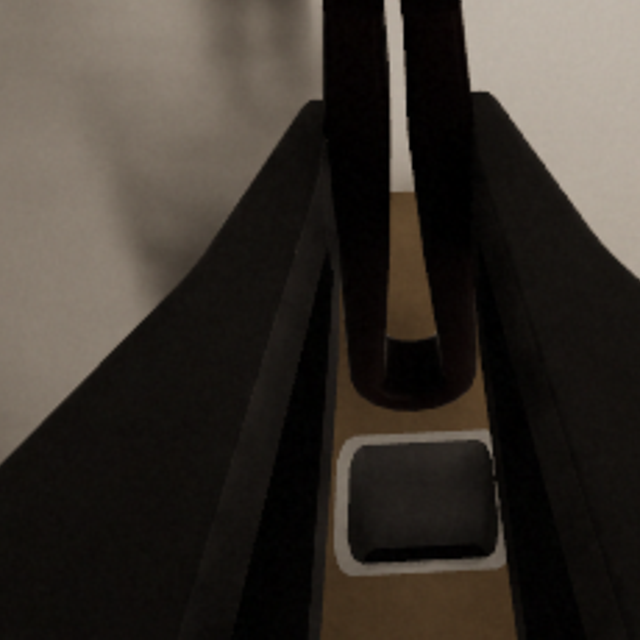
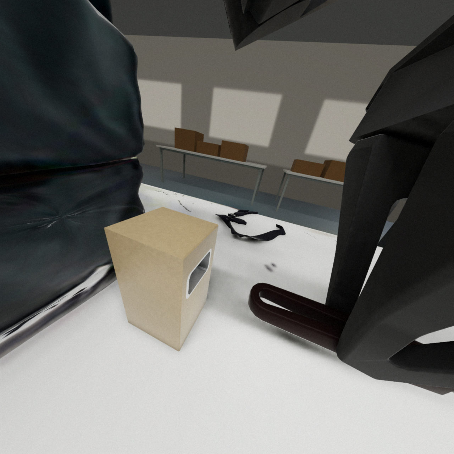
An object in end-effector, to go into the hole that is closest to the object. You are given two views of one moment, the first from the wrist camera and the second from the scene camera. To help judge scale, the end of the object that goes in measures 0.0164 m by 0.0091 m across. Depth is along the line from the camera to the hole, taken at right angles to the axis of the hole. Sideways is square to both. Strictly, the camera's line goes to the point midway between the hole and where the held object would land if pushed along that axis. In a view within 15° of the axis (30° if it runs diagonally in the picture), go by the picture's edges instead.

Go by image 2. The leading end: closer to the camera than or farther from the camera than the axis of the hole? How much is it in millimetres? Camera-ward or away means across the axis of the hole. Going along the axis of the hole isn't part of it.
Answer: Farther, 1.7 mm

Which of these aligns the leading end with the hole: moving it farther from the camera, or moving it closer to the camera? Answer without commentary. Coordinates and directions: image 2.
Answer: Closer

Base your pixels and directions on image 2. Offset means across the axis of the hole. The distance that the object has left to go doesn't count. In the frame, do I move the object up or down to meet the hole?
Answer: up

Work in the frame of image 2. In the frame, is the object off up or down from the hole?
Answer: down

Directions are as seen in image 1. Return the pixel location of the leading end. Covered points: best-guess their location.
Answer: [414, 383]

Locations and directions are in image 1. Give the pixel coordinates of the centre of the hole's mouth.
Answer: [422, 498]

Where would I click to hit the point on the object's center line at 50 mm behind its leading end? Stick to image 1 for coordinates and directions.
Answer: [400, 140]

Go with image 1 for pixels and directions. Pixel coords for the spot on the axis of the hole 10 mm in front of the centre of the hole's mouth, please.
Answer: [420, 465]

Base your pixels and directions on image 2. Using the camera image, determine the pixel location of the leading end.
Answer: [249, 294]

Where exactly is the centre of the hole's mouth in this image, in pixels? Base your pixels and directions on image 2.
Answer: [200, 271]

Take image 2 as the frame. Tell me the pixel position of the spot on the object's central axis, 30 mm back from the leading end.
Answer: [313, 320]

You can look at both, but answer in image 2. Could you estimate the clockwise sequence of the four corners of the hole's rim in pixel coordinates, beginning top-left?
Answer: [210, 249], [207, 268], [187, 297], [189, 275]

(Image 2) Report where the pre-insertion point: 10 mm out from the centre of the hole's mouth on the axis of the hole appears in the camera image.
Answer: [217, 278]

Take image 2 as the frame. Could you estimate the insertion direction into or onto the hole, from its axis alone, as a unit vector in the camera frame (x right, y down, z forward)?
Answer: [-0.93, -0.30, 0.22]

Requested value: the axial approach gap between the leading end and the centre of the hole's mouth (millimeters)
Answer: 27.7 mm

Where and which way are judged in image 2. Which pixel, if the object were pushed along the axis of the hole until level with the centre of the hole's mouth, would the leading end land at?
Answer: [200, 273]

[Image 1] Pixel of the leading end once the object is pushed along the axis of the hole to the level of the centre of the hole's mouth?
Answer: [419, 483]
